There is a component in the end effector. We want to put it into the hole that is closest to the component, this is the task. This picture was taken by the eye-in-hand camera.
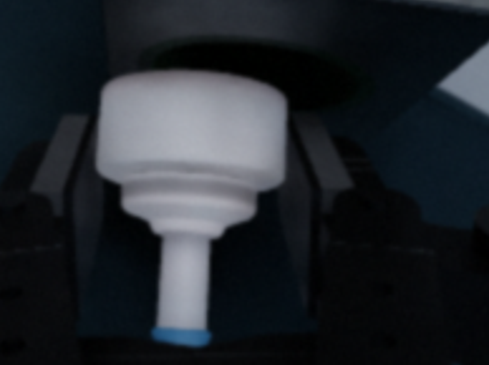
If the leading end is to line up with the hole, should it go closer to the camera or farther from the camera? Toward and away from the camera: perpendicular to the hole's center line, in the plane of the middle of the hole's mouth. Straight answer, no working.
closer
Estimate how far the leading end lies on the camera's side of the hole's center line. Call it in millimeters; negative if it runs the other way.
-9.1
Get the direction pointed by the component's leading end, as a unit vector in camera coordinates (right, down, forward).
[0.05, -0.94, 0.34]
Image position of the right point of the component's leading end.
(286, 102)
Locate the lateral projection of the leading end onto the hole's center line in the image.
(252, 90)
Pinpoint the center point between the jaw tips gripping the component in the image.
(191, 172)
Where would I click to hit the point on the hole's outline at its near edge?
(262, 43)
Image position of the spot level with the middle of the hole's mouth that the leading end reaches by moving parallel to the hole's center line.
(195, 87)
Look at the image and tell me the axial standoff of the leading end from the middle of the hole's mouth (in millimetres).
2.0 mm
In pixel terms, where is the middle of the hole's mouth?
(254, 80)
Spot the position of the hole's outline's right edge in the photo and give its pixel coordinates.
(357, 93)
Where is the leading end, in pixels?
(194, 97)
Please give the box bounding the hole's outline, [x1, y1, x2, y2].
[152, 41, 358, 110]
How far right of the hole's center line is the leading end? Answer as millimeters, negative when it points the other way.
-10.6
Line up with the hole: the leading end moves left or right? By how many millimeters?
right, 10.6 mm
